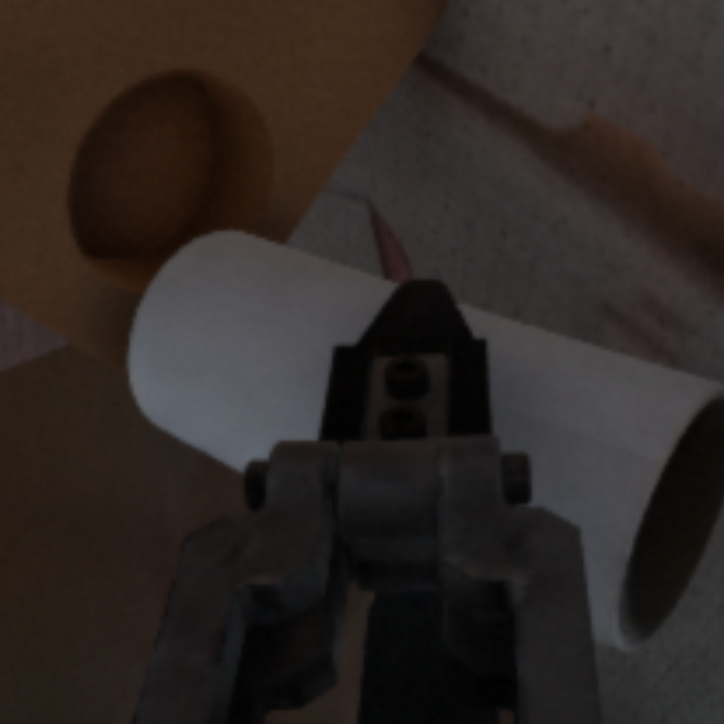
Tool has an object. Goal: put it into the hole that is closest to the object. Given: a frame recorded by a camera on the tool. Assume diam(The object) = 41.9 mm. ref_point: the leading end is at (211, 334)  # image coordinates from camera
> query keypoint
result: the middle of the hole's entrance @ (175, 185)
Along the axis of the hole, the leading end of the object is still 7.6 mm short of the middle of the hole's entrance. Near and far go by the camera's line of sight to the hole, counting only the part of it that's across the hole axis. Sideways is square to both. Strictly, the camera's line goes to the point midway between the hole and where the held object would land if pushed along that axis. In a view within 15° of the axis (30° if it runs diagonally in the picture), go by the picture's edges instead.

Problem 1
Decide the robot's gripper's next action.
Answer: Tilt the object's back end 9 deg toward the bottom of the picture and 8 deg nearer to the camera, pivoting on its leading end. Move the object 20.0 mm toward the top of the picture and 21.3 mm nearer to the camera. Then push it straight in.
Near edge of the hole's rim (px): (92, 122)
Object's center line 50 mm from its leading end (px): (417, 421)
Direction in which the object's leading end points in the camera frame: [-0.78, -0.16, 0.61]
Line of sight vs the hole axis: 34 deg
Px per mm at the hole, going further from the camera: 4.4
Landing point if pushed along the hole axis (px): (192, 319)
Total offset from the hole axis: 29.2 mm
